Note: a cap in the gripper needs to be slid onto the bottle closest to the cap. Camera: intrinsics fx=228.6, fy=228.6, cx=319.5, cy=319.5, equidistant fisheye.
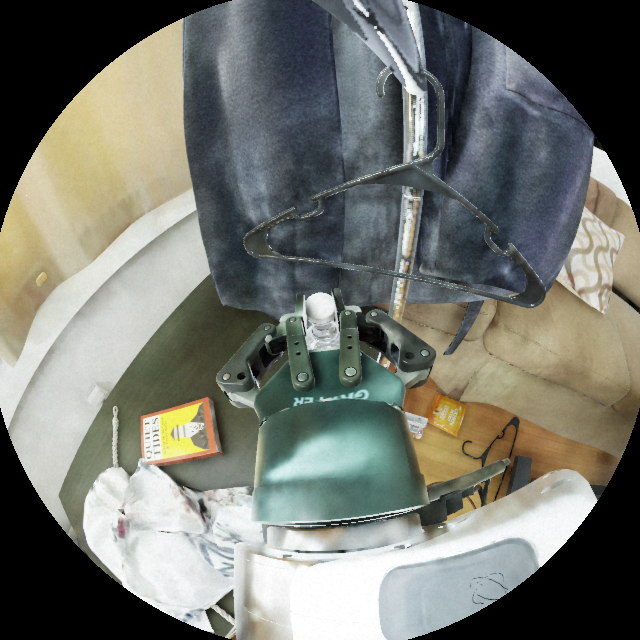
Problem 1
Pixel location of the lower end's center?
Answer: (320, 311)
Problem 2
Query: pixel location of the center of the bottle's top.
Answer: (322, 323)
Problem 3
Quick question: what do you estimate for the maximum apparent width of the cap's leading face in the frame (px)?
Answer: 31 px
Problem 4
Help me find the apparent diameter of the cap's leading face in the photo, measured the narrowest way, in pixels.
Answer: 27 px
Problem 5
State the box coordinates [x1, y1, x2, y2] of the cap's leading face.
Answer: [305, 298, 336, 325]
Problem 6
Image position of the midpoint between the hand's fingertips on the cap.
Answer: (319, 299)
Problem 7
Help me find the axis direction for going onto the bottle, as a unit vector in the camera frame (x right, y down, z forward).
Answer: [0.11, 0.65, 0.75]
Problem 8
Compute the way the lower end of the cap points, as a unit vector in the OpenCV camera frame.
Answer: [0.08, 0.44, 0.90]
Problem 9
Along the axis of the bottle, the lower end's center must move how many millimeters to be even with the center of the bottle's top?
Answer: 16.5 mm
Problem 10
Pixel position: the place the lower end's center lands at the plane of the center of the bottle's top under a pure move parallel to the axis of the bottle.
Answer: (322, 323)
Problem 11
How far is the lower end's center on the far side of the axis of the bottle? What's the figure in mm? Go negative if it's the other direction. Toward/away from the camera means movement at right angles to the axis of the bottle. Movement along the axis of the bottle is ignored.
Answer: -0.2
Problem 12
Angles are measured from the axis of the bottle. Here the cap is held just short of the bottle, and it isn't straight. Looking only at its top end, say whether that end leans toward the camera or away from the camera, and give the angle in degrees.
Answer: Toward the camera, 15°
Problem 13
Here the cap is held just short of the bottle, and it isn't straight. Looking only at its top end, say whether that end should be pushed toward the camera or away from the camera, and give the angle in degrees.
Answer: Away from the camera, 15°
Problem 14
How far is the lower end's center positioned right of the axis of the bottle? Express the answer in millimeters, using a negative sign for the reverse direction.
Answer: -0.3
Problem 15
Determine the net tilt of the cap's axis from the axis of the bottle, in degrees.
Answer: 15°
